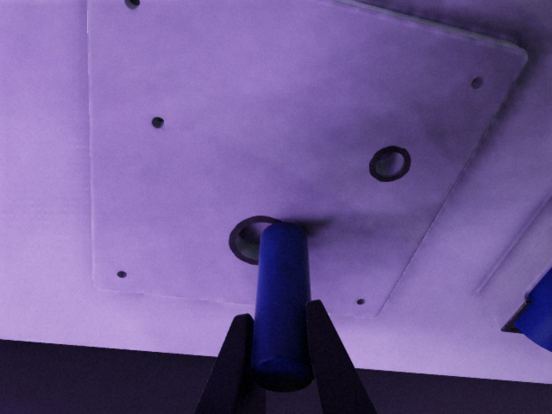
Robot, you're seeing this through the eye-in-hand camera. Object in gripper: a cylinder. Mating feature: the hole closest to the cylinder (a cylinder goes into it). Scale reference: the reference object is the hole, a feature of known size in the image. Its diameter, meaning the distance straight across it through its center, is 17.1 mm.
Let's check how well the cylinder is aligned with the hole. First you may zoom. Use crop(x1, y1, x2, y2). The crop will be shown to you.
crop(180, 140, 450, 410)
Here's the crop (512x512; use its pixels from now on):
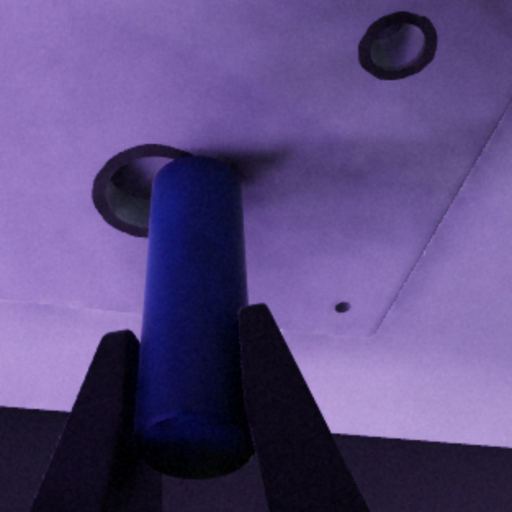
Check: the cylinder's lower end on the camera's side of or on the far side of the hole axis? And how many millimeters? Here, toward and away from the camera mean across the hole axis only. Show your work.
Leading end at [196, 188], hole at [153, 193]
Gap along the axis ≈ 1.9 mm
Pushed straight in, it lands at [196, 181]
Its miss has a component of 8.4 px towards the camera
Scale that way ≈ 4.22 px/mm
Offset = 8.4 / 4.22 = 2.0 mm
Answer: 2.0 mm to the camera's side
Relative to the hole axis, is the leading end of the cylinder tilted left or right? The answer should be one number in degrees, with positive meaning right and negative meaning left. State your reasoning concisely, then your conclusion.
Leading end at [196, 188]
30 mm back along its center line: [194, 325]
If it were straight, that would be at [213, 324]
The difference has a component of 18.8 px left
At about 6.85 px/mm, that's 18.8 / 6.85 = 2.7 mm
Its back end leans asin(2.7 / 30) = 5° that way, so its leading end points right
Answer: 5
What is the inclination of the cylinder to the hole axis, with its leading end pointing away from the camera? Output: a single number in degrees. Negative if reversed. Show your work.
Leading end at [196, 188]
30 mm back along its center line: [194, 325]
If it were straight, that would be at [213, 324]
The difference has a component of 0.3 px away from the camera
At about 4.44 px/mm, that's 0.3 / 4.44 = 0.1 mm
Its back end leans asin(0.1 / 30) = 0° that way
Answer: 0
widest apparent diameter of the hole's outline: 95 px
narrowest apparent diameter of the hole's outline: 71 px
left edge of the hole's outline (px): [105, 198]
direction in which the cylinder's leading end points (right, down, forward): [0.03, -0.61, 0.79]
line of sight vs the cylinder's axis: 42°
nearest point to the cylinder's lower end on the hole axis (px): [154, 200]
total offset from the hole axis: 8.0 mm
